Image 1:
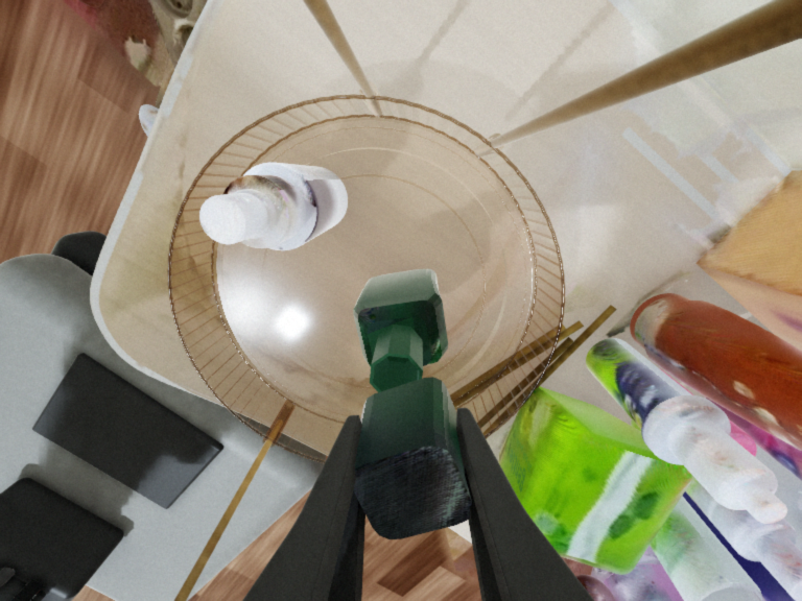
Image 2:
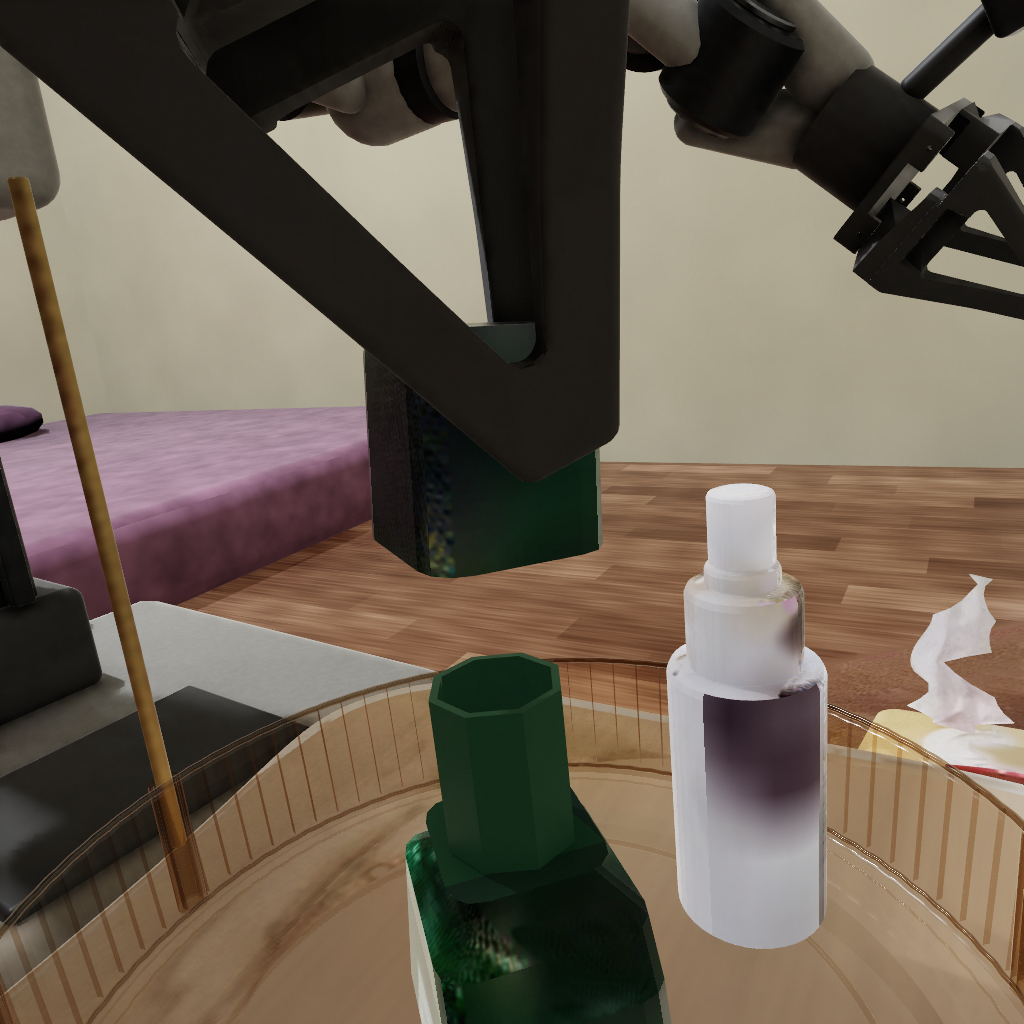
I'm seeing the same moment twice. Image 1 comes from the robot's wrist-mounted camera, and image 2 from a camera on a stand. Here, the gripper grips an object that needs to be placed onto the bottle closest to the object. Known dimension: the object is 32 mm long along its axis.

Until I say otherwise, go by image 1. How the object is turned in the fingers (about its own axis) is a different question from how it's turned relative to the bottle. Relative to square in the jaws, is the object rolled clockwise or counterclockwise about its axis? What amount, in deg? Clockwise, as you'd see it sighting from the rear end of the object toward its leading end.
counterclockwise, 16 degrees

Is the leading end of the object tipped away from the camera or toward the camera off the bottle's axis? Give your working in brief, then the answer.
Leading end at [413, 420]
30 mm back along its center line: [411, 488]
If it were straight, that would be at [412, 495]
The difference has a component of 5.8 px toward the camera
At about 2.81 px/mm, that's 5.8 / 2.81 = 2.1 mm
Its rear end leans asin(2.1 / 30) = 4° that way, so its leading end points away from the camera
Answer: away

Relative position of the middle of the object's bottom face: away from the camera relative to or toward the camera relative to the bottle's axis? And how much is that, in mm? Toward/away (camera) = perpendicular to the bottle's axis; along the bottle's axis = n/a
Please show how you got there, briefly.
Image 1: leading end at [413, 420], bottle at [395, 376]
Image 2: leading end at [483, 539], bottle at [495, 682]
Let g be the gap along the axis, d the offset away from image 1's camera, and s the offset to the right in image 1
s ≈ 7.9 mm
In image 1 it looks 14.1 mm out along the axis: 0.54 g + 0.84 d - 0.04 s = 14.1
In image 2 it looks 21.6 mm out along the axis: 0.89 g + 0.01 d - 0.45 s = 21.6
Solving: g = 28.3 mm, d = -1.0 mm
Answer: toward, 1.0 mm
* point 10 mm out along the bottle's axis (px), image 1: [394, 390]
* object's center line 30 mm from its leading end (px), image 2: [475, 339]
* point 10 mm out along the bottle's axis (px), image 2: [489, 628]
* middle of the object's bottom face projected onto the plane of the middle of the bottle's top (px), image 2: [502, 704]
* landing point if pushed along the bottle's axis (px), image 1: [414, 376]
